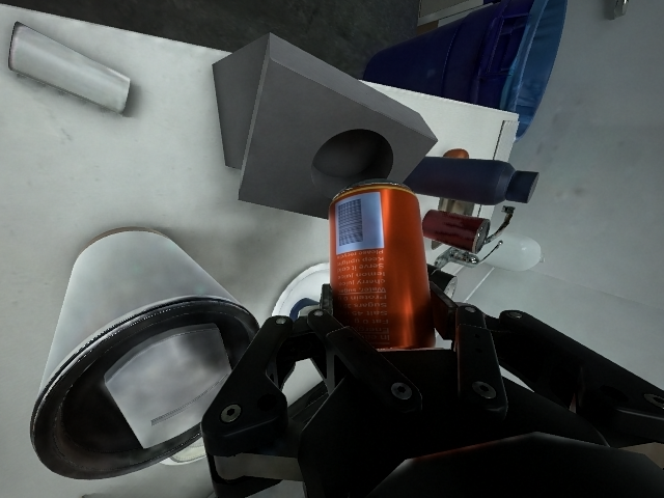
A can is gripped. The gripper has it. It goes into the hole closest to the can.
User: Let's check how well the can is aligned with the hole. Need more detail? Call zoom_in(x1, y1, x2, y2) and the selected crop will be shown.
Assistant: zoom_in(220, 60, 560, 400)
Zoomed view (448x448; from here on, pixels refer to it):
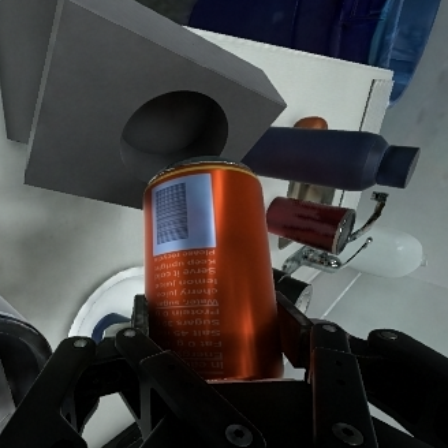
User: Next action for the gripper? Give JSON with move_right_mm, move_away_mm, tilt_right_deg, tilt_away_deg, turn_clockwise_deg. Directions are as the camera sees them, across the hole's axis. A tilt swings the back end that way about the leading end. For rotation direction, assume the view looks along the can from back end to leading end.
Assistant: {"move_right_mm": -7.9, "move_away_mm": -6.8, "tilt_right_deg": 13, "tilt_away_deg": -17, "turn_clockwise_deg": 0}
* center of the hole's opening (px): (174, 144)
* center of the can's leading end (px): (199, 179)
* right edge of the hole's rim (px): (228, 123)
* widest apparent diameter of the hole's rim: 113 px
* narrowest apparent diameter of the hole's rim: 89 px
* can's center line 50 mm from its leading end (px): (204, 264)
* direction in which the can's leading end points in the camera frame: [-0.01, -0.97, 0.25]
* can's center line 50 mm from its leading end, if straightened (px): (223, 250)
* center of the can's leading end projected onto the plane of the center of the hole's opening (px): (188, 148)
